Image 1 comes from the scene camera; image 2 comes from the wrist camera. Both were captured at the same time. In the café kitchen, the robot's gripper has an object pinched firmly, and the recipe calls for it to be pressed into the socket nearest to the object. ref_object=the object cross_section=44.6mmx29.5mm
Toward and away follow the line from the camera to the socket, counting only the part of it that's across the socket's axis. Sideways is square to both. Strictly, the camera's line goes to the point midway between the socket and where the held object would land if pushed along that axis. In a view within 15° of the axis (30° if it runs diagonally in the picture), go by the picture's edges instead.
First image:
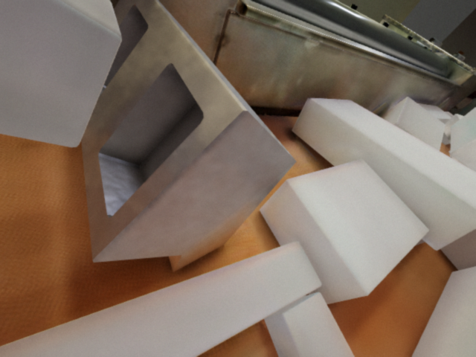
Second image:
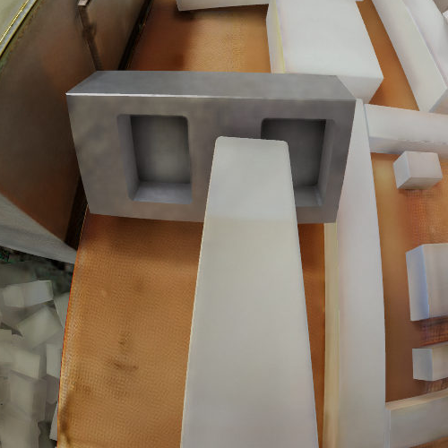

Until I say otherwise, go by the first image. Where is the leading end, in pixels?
(95, 78)
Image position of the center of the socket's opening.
(140, 138)
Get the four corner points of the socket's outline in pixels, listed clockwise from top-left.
(170, 60), (206, 117), (108, 220), (97, 152)
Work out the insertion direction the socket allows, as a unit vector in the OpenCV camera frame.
[0.53, 0.24, 0.81]
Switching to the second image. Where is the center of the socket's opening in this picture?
(295, 165)
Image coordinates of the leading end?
(248, 176)
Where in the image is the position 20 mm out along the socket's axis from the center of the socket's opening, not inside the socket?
(300, 188)
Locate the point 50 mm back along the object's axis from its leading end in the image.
(246, 273)
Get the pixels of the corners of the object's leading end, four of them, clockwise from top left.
(216, 134), (287, 139), (275, 210), (215, 207)
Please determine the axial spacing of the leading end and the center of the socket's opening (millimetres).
13.6 mm
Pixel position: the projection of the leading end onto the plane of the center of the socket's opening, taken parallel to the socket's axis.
(248, 161)
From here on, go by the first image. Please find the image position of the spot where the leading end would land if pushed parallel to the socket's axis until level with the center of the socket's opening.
(131, 99)
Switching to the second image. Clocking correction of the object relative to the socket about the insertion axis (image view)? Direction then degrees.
CCW 3 deg
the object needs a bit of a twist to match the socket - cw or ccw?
ccw
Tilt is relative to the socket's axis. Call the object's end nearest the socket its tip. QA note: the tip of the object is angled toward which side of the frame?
Right
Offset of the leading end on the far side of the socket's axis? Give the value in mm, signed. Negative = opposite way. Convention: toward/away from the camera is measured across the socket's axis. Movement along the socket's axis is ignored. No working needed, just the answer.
-5.6
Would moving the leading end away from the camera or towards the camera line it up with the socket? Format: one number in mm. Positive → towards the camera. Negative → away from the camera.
-5.6
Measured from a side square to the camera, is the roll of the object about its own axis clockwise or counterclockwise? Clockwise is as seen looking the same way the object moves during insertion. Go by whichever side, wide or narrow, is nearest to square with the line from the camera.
clockwise
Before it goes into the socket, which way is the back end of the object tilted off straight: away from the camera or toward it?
The back end is tilted 10° away from the camera.
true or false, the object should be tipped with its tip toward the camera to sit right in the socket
false
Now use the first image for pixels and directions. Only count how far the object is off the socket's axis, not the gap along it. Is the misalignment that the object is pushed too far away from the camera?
Yes
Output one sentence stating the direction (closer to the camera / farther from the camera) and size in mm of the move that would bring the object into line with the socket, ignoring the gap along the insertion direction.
Move it 19.6 mm closer to the camera.
